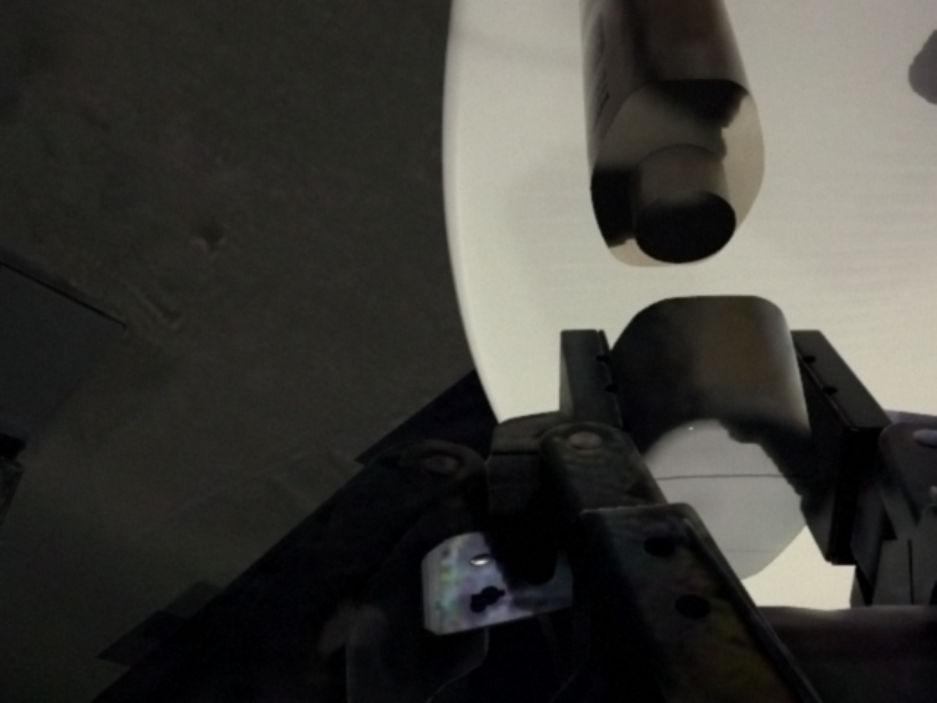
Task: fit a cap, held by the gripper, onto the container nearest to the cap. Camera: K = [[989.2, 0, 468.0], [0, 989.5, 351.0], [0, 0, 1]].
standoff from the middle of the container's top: 33.2 mm
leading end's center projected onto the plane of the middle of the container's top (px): (670, 247)
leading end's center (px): (693, 391)
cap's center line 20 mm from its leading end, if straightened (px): (710, 498)
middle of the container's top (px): (686, 228)
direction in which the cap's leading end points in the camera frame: [0.01, -0.76, 0.65]
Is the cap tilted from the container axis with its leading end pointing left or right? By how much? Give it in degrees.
left, 1 degree
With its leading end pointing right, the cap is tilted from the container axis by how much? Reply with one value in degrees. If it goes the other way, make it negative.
-1
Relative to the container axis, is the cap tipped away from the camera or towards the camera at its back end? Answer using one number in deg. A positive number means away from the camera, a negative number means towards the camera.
0
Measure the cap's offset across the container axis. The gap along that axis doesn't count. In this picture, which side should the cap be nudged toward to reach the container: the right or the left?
It should be nudged toward the right.
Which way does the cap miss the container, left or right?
left
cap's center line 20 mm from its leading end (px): (712, 497)
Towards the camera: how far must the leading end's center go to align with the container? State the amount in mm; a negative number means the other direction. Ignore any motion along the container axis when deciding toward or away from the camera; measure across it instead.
4.1
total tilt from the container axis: 1 degree
